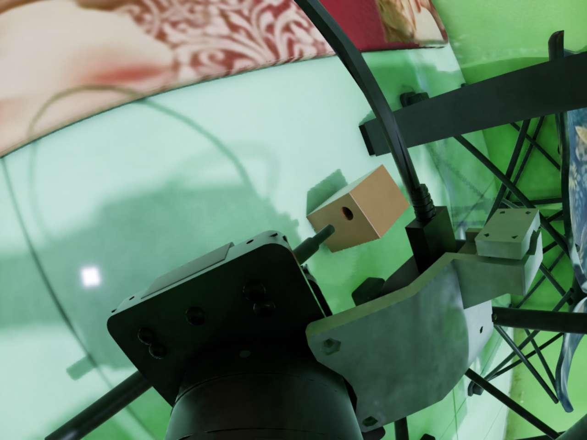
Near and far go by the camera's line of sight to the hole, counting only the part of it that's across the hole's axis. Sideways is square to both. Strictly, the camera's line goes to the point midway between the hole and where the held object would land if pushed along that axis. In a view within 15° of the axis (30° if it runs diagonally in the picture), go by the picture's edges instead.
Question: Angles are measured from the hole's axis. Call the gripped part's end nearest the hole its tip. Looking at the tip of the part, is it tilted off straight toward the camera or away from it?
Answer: Away

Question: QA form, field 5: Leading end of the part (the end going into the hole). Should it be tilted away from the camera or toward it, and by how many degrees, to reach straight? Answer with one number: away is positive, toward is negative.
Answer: -6°

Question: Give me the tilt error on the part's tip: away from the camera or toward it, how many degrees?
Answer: Away from the camera, 6°

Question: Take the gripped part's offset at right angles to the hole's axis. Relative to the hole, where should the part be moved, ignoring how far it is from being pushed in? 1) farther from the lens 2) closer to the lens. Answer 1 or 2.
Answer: 1
